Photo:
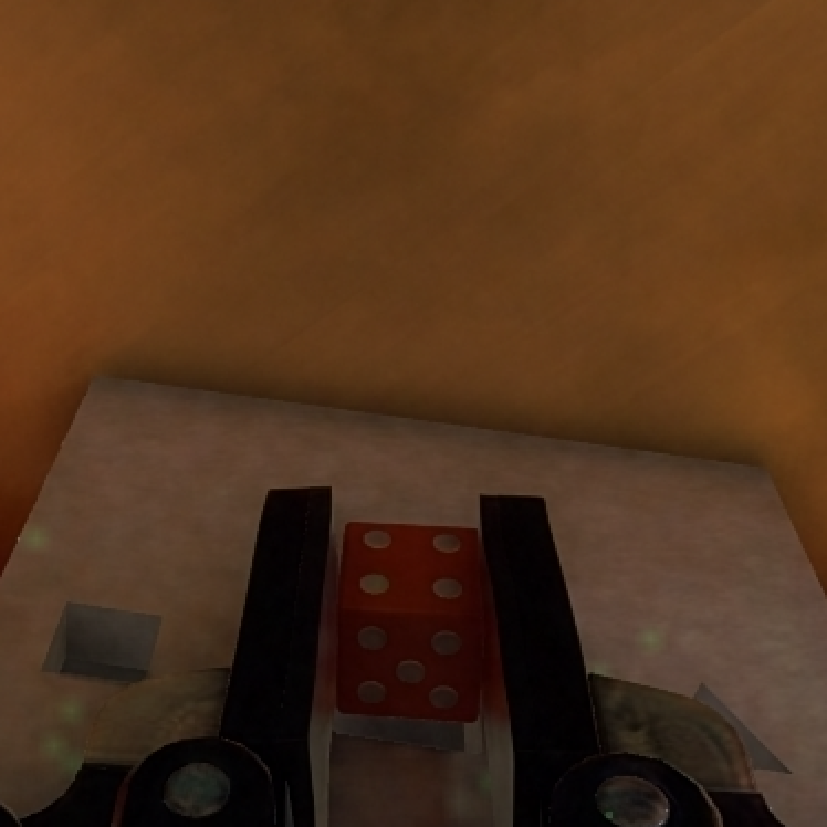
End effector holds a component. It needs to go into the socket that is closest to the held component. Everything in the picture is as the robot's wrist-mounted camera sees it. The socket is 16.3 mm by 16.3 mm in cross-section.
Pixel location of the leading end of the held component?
[408, 671]

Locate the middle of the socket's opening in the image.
[406, 688]

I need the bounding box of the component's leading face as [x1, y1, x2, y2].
[335, 621, 478, 727]

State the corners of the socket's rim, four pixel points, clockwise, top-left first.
[337, 628], [475, 648], [483, 755], [329, 732]

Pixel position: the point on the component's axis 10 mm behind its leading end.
[410, 600]

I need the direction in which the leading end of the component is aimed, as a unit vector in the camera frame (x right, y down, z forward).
[0.04, 0.88, 0.47]

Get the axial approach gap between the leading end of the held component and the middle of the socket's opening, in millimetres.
4.0

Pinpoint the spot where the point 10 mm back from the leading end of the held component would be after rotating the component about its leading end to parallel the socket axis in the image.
[422, 600]

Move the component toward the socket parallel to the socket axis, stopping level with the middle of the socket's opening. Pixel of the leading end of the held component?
[402, 698]

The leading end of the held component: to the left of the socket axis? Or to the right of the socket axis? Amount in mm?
0.2 mm left

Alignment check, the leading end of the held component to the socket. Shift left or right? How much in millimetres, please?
0.2 mm right

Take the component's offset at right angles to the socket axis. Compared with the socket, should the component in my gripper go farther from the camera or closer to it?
It should go farther from the camera.

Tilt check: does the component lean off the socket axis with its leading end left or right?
right

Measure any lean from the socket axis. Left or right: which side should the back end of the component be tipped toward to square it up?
Right

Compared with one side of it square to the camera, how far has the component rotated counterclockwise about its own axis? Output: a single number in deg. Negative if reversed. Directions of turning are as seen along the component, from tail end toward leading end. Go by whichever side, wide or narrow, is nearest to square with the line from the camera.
0

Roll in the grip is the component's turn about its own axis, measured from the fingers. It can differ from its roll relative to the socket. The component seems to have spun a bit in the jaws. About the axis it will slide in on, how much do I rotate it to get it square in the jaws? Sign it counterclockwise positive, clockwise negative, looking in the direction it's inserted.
2°
